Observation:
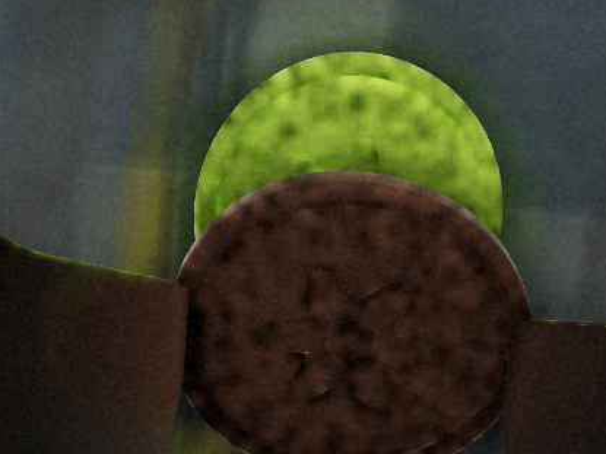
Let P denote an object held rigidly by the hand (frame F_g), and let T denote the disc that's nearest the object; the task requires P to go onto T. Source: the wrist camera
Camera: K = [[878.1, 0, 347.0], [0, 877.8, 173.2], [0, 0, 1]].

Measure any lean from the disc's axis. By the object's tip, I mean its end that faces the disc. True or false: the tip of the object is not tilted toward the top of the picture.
False
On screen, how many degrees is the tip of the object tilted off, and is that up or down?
11°, up
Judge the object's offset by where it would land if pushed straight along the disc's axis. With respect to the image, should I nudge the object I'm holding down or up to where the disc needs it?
up
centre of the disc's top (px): (346, 218)
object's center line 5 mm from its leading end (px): (350, 339)
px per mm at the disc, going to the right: 7.0
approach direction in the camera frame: [-0.01, -0.16, 0.99]
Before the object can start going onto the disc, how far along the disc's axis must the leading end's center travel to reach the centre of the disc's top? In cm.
Hard to tell when looking along the axis: roughly 0 to 1.3 cm. A side view would settle it.
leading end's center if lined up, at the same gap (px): (346, 230)
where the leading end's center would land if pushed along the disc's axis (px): (349, 302)
